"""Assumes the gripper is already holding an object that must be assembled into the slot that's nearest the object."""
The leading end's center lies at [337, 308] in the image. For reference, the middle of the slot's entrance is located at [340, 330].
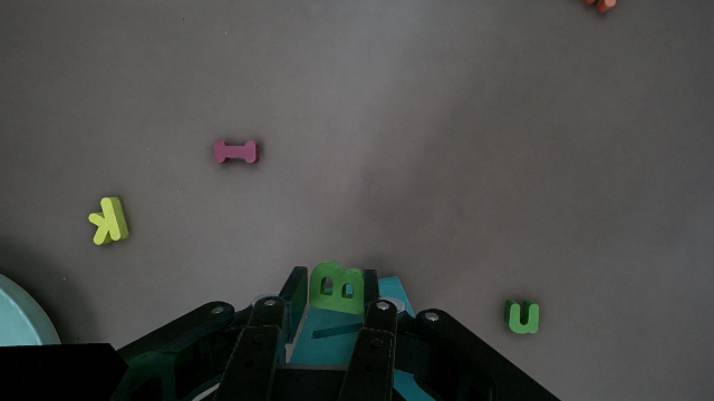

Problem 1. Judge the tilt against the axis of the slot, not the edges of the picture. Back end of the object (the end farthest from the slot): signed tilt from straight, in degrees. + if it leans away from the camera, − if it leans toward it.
3.1°
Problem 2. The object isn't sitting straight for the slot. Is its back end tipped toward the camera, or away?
Away
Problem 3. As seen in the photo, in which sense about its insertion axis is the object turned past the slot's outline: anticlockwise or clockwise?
clockwise
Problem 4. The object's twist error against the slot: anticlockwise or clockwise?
The twist error is clockwise.
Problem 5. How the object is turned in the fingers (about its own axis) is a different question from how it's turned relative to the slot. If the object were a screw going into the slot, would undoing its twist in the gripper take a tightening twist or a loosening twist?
It would take a loosening twist of 13.3 degrees.
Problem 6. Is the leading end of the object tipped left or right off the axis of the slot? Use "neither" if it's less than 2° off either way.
Left
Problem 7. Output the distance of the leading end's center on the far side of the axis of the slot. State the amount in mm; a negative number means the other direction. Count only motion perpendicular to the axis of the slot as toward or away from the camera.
-1.7
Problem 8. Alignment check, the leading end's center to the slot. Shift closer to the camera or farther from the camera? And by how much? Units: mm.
Farther, 1.7 mm
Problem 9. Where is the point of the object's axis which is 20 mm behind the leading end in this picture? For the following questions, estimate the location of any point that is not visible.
[340, 272]
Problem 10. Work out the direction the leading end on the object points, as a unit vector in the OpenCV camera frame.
[-0.07, 1.00, -0.03]
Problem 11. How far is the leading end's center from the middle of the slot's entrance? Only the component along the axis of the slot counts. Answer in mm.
13.2 mm
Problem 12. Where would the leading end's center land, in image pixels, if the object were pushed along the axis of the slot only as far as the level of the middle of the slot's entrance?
[341, 331]
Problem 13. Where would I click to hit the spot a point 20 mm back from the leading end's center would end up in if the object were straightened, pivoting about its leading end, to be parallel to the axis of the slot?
[330, 273]
